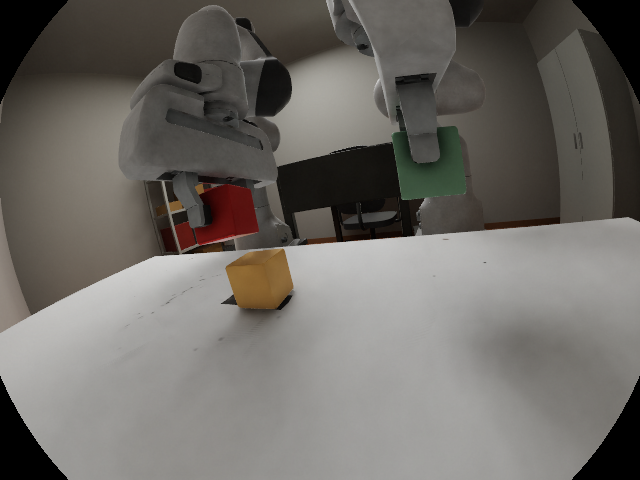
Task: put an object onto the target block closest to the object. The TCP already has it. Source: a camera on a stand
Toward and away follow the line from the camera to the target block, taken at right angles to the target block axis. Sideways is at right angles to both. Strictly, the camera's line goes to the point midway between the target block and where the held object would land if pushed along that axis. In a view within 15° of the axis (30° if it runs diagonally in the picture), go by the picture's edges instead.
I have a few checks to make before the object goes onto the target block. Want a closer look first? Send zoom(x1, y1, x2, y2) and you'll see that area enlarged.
zoom(130, 170, 280, 320)
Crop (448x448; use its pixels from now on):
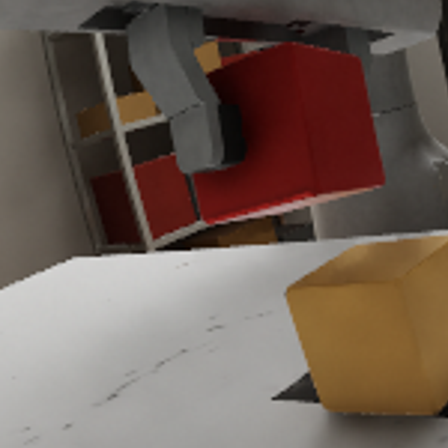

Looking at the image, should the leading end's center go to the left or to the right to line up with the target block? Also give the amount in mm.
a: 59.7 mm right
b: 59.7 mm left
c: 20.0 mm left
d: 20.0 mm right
d

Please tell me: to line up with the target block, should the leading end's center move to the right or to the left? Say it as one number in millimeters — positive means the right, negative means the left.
20.0

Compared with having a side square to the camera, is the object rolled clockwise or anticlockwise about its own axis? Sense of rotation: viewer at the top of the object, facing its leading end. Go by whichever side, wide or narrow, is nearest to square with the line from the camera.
Clockwise

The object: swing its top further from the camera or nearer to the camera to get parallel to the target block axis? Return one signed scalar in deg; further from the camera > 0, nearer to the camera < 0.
-11

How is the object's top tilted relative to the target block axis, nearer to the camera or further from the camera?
Further

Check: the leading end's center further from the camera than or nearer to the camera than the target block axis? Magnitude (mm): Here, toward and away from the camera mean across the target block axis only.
Hard to tell from this view: probably between 10.0 mm nearer and 7.0 mm further. A closer look or another angle would help.

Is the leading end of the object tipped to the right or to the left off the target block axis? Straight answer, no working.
Left

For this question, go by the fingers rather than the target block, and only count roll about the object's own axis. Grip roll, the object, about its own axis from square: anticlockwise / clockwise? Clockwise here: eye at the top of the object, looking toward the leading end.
Anticlockwise

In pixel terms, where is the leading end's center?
(297, 205)

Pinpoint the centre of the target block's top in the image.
(373, 259)

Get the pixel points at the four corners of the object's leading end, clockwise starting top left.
(200, 227), (318, 195), (388, 185), (280, 213)

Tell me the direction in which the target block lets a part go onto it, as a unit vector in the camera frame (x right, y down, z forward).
[0.19, 0.95, 0.23]

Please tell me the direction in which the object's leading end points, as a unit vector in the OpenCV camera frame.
[0.22, 0.97, 0.04]

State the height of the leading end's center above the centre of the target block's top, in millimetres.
24.8 mm

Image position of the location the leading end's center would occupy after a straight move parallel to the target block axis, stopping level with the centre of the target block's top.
(317, 275)

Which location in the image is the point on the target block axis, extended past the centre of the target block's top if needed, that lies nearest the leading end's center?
(354, 189)
